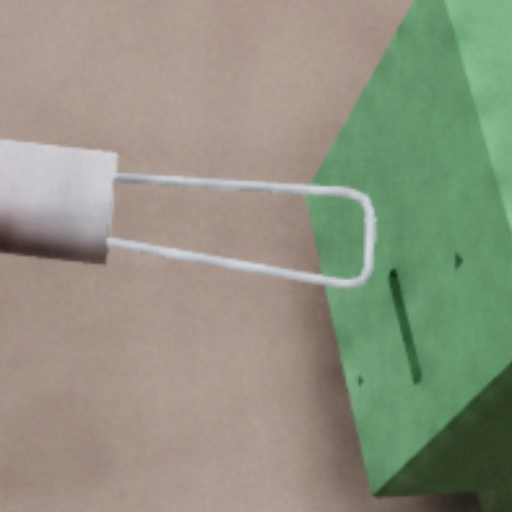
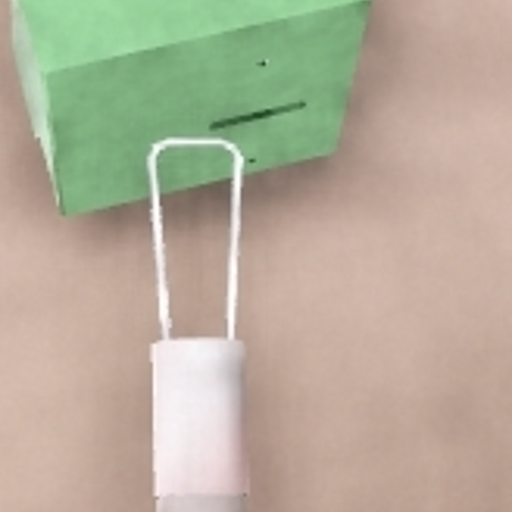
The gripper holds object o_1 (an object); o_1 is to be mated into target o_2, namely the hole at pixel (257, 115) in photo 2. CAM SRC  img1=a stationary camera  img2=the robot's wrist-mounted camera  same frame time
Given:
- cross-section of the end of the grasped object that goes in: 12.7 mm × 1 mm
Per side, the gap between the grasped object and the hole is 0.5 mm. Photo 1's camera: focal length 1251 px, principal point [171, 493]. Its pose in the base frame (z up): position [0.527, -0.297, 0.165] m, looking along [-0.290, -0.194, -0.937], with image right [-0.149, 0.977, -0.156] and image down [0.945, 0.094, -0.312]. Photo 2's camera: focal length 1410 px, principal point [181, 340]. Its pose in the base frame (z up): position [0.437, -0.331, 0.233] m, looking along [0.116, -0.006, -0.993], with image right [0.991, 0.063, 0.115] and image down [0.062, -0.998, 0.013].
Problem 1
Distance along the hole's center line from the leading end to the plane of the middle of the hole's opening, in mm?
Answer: 2.0 mm
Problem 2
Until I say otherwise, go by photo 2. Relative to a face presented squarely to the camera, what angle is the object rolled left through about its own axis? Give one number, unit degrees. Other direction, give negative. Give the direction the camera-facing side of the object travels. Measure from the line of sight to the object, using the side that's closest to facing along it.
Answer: -4
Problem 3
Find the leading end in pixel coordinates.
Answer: [194, 138]
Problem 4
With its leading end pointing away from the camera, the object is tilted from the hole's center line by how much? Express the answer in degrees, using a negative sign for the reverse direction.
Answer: -7
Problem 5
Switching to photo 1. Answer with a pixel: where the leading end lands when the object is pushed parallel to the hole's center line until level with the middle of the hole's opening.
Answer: [391, 240]
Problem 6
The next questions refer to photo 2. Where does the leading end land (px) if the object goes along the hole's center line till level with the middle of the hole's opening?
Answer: [190, 125]
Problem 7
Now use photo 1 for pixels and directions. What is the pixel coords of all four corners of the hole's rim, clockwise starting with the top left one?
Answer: [394, 265], [423, 379], [414, 388], [387, 275]
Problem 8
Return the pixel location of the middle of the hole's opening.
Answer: [404, 326]
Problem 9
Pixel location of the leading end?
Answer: [374, 240]
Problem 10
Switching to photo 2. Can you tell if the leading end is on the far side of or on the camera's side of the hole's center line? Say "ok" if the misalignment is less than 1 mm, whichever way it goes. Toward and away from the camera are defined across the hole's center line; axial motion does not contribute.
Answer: camera's side
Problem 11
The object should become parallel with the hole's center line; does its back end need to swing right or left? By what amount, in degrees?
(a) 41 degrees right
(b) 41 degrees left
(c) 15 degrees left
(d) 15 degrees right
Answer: d
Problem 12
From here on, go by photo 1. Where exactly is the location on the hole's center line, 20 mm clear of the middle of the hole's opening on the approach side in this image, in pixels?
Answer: [227, 330]
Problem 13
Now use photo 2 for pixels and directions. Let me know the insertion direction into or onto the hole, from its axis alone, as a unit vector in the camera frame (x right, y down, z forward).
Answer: [-0.27, -0.90, 0.34]
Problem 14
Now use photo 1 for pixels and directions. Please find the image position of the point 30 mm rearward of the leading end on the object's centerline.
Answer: [98, 210]
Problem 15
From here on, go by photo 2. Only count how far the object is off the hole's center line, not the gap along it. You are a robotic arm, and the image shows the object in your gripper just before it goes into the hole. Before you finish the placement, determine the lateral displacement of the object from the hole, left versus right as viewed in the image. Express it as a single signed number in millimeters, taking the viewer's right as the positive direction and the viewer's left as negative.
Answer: -9.1 mm
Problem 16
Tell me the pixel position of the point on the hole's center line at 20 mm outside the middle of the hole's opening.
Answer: [300, 243]
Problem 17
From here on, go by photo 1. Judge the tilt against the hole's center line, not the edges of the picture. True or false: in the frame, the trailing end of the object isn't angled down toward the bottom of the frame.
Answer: True
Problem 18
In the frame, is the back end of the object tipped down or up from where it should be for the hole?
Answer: up
